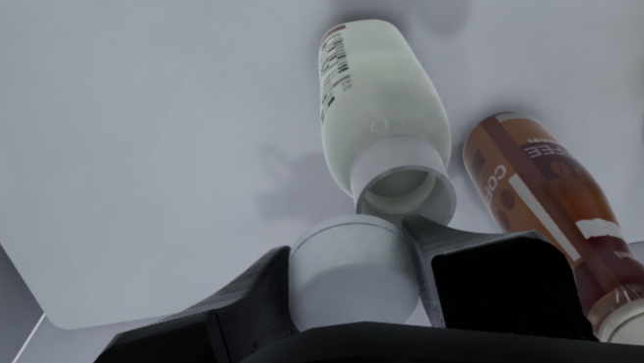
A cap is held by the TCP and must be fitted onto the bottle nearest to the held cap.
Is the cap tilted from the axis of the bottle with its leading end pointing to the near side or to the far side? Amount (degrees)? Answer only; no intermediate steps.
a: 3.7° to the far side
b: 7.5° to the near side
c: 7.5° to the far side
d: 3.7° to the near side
d
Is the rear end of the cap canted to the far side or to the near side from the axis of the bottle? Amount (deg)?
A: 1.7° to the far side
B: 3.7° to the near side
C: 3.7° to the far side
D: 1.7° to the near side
C
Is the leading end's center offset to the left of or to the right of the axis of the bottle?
Left
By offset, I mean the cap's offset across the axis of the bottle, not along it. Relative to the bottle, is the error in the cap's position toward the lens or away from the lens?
Away from the lens
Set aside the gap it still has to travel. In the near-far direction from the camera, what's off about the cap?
It's too far from the camera.
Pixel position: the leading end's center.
(349, 259)
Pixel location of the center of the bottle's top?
(406, 208)
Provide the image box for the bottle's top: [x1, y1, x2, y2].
[355, 164, 456, 246]
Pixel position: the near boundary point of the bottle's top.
(400, 165)
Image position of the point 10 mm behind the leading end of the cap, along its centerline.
(352, 285)
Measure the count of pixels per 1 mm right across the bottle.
3.1
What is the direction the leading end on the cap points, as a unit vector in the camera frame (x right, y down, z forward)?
[-0.11, -0.49, 0.86]
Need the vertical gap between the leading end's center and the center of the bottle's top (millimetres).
7.0 mm
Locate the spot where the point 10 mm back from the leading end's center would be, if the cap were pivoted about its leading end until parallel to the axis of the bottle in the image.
(351, 284)
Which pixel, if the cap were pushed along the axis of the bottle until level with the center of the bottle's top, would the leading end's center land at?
(347, 244)
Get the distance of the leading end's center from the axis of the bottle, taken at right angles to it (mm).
23.8 mm
